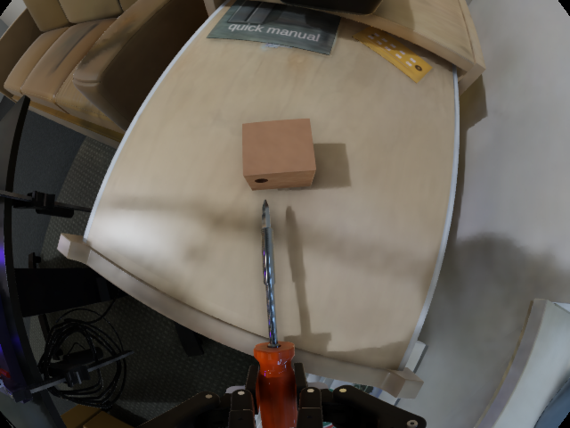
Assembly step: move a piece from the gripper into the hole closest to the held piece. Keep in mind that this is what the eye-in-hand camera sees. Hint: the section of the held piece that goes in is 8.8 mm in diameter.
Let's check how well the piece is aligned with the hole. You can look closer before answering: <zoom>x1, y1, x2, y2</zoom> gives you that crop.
<zoom>220, 160, 320, 260</zoom>
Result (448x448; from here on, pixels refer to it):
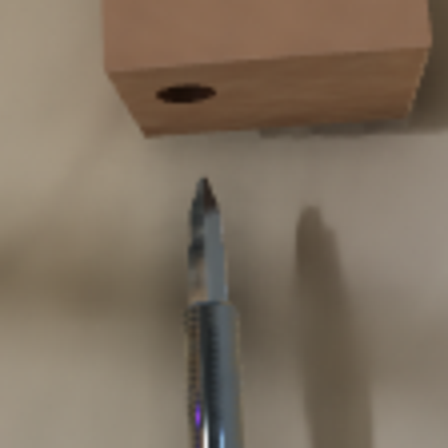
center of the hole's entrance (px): (185, 94)
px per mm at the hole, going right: 6.1
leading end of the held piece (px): (203, 178)
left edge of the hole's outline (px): (155, 95)
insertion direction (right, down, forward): [-0.07, -0.98, 0.16]
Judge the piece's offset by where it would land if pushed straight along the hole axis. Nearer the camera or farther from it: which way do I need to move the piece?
Nearer the camera.
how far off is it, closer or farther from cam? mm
farther, 4.4 mm
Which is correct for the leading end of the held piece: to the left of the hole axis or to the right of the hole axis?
right
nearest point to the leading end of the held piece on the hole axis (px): (190, 173)
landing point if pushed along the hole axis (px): (199, 101)
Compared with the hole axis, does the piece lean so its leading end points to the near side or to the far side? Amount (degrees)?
far side, 5.3 degrees
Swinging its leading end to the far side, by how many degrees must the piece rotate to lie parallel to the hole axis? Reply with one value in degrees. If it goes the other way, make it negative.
-5.3
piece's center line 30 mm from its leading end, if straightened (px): (215, 359)
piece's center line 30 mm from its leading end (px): (212, 357)
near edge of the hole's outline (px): (185, 85)
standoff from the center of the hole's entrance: 13.4 mm
